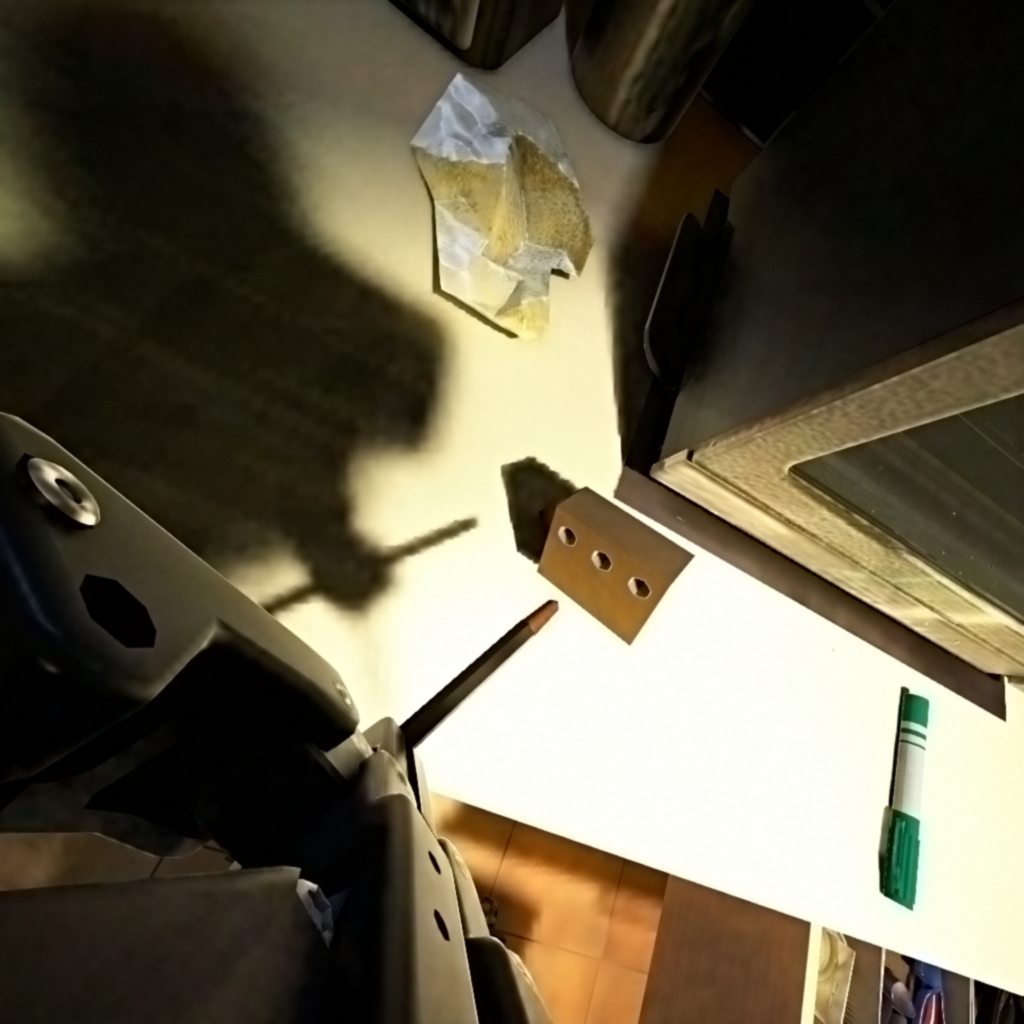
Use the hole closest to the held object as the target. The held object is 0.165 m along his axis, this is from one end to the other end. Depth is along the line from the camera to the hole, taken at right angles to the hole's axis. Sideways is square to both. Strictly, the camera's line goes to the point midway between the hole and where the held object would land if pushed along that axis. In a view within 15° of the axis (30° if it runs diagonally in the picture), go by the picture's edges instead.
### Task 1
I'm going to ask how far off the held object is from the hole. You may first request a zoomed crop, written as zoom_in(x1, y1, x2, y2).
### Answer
zoom_in(510, 470, 680, 640)
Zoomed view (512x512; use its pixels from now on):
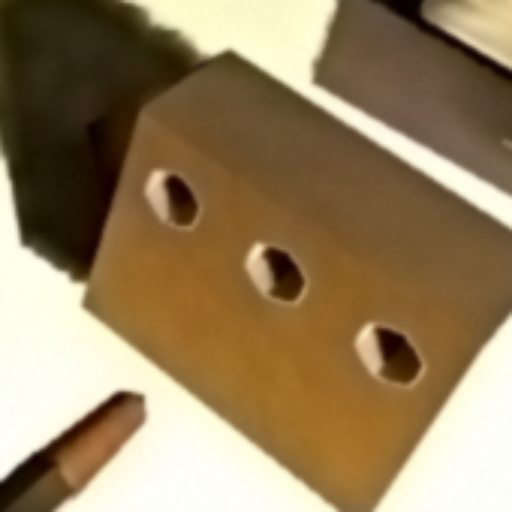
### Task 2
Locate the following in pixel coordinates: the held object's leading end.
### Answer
[145, 394]
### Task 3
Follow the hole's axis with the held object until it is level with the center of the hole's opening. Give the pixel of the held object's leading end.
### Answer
[291, 261]
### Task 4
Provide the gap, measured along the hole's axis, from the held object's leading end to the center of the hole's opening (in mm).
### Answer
35 mm
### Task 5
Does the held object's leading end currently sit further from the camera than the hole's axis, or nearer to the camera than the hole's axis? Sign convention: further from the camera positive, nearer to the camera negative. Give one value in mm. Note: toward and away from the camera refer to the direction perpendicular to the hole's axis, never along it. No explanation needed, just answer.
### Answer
-4
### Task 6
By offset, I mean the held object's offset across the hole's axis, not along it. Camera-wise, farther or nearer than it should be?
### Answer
Nearer
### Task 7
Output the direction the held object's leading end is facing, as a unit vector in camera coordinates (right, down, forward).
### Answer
[0.68, -0.42, 0.60]
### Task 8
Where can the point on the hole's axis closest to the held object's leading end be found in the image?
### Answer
[130, 406]
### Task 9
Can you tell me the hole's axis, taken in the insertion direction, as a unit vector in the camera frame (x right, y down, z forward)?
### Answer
[0.67, -0.42, 0.61]
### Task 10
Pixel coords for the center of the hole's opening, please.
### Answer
[275, 273]
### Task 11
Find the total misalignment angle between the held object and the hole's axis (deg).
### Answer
1°
